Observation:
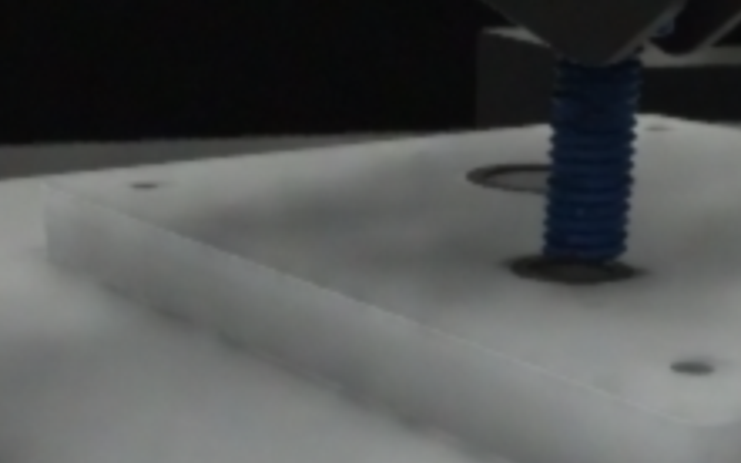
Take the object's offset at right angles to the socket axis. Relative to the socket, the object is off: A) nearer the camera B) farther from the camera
A
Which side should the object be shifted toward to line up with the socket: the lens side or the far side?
the far side
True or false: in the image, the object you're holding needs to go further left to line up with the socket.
True
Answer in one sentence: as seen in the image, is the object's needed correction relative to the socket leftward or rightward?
Its needed correction is leftward.
